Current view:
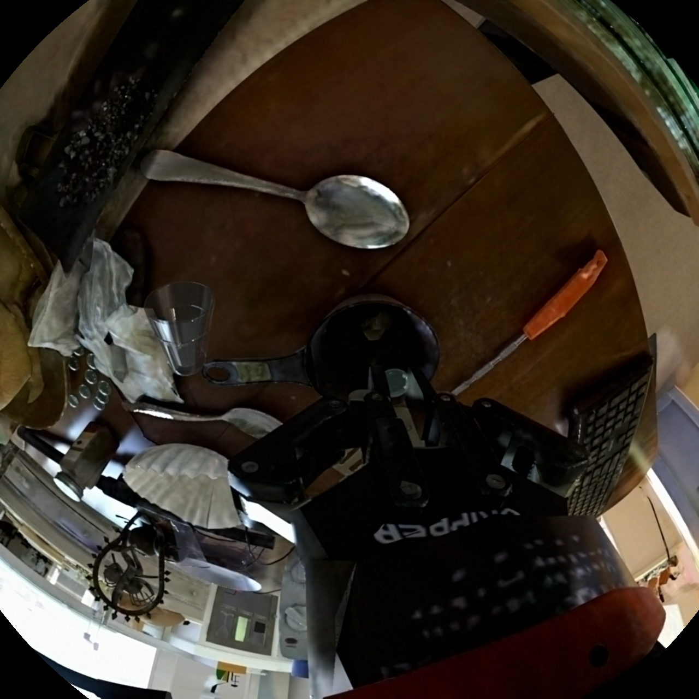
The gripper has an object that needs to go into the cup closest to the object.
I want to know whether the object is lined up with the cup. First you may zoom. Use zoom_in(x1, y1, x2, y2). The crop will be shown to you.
zoom_in(210, 190, 520, 500)
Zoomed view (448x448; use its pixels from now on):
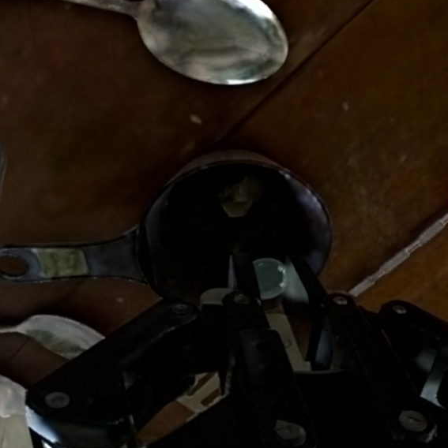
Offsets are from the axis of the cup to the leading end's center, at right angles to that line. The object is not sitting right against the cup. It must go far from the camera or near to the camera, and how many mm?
Far from the camera, by 1.3 mm.
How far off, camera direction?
1.3 mm too close to the camera.
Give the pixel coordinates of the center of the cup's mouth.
[236, 250]
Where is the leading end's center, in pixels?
[264, 273]
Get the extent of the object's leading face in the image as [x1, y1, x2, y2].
[242, 255, 286, 290]
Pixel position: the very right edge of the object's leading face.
[286, 270]
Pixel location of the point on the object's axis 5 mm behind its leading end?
[265, 281]
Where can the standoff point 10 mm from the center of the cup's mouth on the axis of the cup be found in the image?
[237, 263]
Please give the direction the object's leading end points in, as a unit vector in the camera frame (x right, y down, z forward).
[0.00, -0.56, 0.83]
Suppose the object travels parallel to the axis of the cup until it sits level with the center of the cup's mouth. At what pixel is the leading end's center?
[259, 244]
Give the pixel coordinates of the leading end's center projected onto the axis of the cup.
[238, 279]
